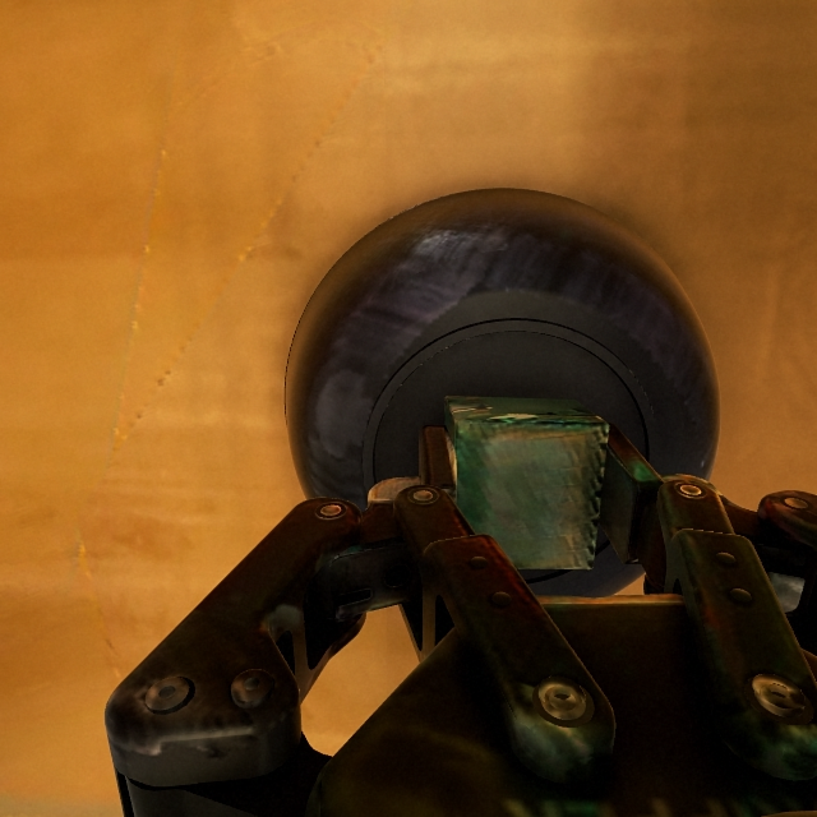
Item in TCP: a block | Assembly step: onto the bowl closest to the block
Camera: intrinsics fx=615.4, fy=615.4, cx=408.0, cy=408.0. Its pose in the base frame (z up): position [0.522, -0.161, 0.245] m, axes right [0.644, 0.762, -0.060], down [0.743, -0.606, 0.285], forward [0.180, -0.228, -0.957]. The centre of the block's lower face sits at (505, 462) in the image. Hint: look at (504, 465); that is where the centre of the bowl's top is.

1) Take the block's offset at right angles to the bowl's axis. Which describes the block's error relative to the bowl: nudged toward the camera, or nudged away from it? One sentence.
It's nudged toward the camera.
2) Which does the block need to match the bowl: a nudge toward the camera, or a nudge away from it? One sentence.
It needs a nudge away from the camera.
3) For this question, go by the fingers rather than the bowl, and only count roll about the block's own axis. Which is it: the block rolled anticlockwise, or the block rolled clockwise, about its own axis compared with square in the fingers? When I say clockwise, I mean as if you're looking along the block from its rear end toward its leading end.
Clockwise
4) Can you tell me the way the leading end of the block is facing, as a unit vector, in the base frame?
[-0.03, -0.08, -1.00]
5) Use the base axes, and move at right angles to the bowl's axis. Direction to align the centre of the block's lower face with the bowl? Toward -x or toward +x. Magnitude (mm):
+x, 4.0 mm
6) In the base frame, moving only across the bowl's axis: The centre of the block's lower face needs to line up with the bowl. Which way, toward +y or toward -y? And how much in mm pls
-y, 2.6 mm
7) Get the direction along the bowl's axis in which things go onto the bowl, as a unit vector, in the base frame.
[0.00, 0.00, -1.00]
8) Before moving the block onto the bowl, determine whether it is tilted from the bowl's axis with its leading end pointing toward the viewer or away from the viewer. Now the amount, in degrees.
0 degrees
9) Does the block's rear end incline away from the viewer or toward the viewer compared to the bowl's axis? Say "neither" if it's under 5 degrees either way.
neither
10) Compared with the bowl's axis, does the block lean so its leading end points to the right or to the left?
Left
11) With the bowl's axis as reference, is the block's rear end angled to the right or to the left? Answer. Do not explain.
Right
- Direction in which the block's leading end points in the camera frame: [-0.02, -0.26, 0.97]
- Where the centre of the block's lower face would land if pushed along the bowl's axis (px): (503, 450)
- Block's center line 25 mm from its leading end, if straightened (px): (514, 498)
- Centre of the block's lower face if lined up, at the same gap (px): (507, 477)
